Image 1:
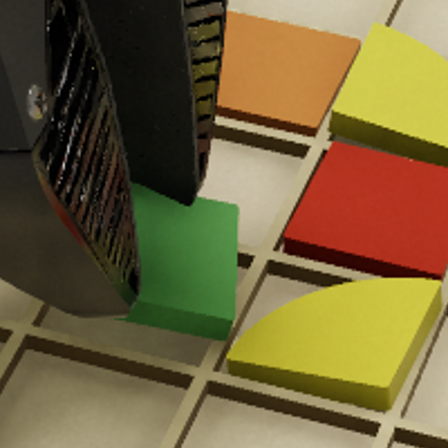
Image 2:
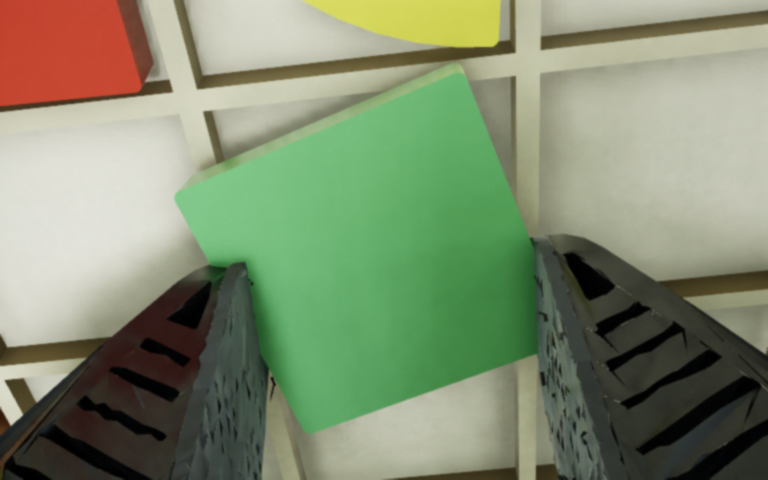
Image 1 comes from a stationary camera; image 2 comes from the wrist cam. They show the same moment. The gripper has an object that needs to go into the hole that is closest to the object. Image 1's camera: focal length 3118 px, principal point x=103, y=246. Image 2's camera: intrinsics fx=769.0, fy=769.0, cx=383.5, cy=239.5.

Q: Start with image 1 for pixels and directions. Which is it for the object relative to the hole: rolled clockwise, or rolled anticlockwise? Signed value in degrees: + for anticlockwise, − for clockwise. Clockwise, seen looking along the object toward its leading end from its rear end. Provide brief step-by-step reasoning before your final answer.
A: Across its leading end, its midline runs from x=65, y=249 to x=229, y=283
Matched to the hole, that would run from x=71, y=232 to x=224, y=299
So it's rolled about 17° anticlockwise
Final answer: 17
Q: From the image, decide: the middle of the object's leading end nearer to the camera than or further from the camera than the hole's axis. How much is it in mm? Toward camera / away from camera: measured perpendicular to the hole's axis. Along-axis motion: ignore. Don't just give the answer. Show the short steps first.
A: Image 1: leading end at x=147, y=266, hole at x=144, y=290
Image 2: leading end at x=378, y=249, hole at x=375, y=222
Let g be the gap along the axis, d the offset away from image 1's camera, and s the offset to the right in image 1
s ≈ 0.4 mm
In image 1 it looks 3.8 mm out along the axis: 0.75 g + 0.66 d = 3.8
In image 2 it looks 0.2 mm across the axis (right is positive): -0.91 d - 0.41 s = 0.2
Solving: g = 5.4 mm, d = -0.4 mm
Final answer: nearer, 0.4 mm
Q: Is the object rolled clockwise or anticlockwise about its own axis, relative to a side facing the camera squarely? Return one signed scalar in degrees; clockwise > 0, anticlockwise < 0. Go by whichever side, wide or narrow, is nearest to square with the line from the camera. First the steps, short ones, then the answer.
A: Across its leading end, its midline runs from x=65, y=249 to x=229, y=283
Square to the camera, that would run from x=68, y=239 to x=227, y=293
So it's rolled about 10° anticlockwise
Final answer: -10
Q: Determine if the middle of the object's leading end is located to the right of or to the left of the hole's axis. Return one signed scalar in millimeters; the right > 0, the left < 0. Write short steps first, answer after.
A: Leading end at x=147, y=266, hole at x=144, y=290
Gap along the axis ≈ 5.4 mm
Pushed straight in, it lands at x=147, y=292
Its miss has a component of 2.7 px to the right
Scale that way ≈ 6.33 px/mm
Offset = 2.7 / 6.33 = 0.4 mm
Final answer: 0.4
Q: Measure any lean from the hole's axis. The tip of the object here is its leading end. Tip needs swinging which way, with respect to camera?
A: Toward the camera.
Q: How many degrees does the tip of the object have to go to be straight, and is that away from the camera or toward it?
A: 3°, toward the camera
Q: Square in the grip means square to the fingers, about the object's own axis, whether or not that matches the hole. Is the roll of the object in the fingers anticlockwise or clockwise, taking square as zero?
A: anticlockwise
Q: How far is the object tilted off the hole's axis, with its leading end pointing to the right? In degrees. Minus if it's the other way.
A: -13
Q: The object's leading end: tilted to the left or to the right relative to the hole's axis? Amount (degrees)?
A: left, 13°
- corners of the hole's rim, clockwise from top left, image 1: x=92, y=216, x=257, y=255, x=199, y=368, x=29, y=325
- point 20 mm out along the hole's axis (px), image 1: x=146, y=192
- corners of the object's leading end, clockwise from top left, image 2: x=186, y=177, x=459, y=60, x=560, y=316, x=312, y=406
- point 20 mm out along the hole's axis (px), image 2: x=379, y=364
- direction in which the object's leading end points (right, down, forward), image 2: [0.02, -0.37, 0.93]
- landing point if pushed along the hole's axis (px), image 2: x=377, y=217
